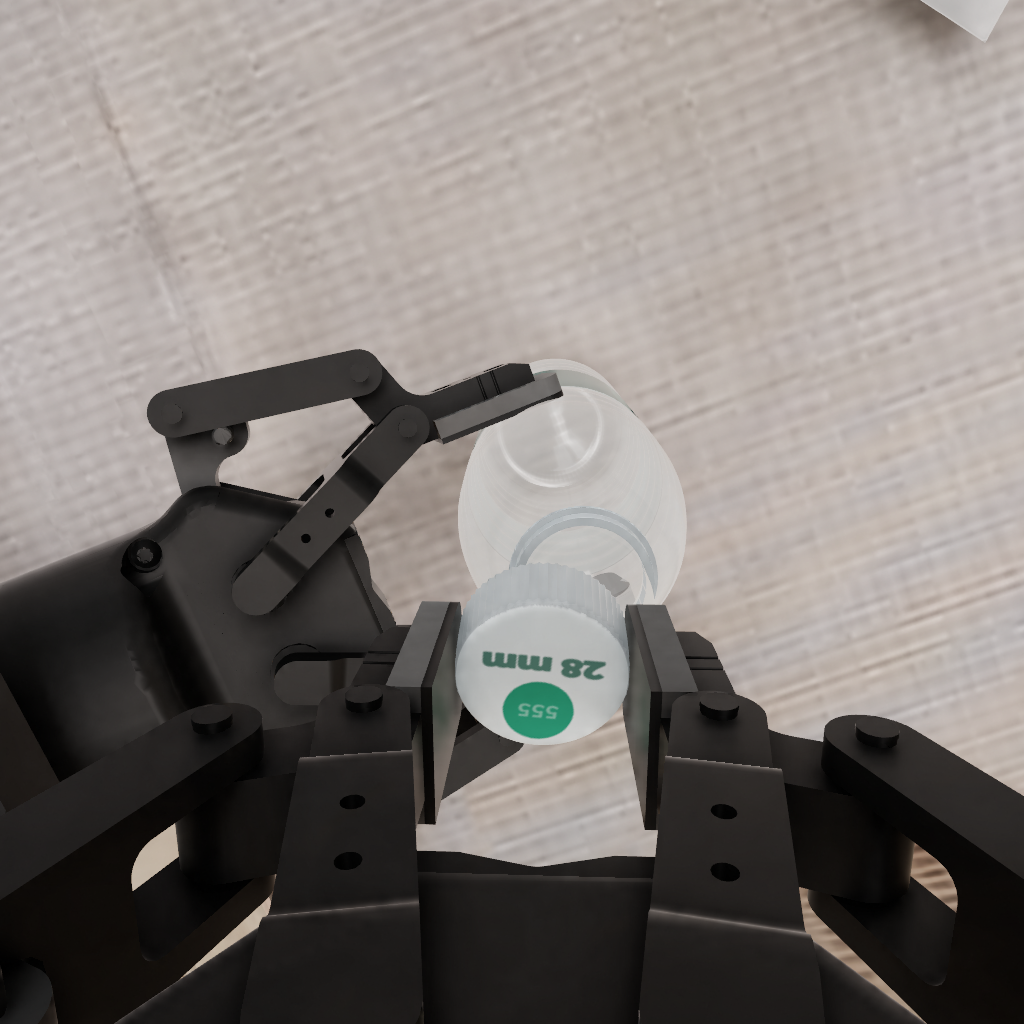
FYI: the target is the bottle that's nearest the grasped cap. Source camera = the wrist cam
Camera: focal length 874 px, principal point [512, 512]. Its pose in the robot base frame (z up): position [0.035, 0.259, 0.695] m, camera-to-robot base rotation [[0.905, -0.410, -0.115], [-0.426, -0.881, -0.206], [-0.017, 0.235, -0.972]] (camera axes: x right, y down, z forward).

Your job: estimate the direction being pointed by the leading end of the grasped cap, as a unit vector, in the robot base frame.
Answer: [0.11, 0.18, -0.98]
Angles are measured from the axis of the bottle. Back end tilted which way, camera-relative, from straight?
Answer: Away from the camera.
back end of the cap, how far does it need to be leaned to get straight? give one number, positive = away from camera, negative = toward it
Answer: -11.8°
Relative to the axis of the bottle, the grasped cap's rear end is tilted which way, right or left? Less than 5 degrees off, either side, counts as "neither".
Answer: neither
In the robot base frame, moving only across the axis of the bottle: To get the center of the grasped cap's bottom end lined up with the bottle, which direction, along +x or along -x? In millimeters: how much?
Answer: +x, 9 mm
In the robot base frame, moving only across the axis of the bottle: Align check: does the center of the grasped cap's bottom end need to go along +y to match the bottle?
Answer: no
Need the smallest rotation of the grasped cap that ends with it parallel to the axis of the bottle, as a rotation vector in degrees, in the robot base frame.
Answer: [-10, 6, 0]
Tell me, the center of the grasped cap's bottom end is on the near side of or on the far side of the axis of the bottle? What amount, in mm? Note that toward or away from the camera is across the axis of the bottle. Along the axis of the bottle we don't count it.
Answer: far side, 1 mm
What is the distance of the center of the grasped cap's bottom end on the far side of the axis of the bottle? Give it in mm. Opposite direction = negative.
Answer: +1
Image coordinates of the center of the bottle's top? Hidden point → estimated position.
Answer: [588, 606]
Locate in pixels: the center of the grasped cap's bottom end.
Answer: [542, 635]
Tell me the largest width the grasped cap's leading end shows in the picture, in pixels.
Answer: 168 px
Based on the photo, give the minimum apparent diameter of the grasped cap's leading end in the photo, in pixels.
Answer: 141 px
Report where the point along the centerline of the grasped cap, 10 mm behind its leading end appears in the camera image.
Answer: [542, 667]
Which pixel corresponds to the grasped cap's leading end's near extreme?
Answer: [531, 561]
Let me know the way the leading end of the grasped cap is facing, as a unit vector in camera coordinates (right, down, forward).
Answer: [0.04, -0.43, 0.90]
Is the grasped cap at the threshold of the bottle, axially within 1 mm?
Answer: no
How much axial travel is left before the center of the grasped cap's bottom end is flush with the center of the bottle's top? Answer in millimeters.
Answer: 11 mm
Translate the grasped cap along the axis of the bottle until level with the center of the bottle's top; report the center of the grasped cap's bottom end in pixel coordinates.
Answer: [541, 614]
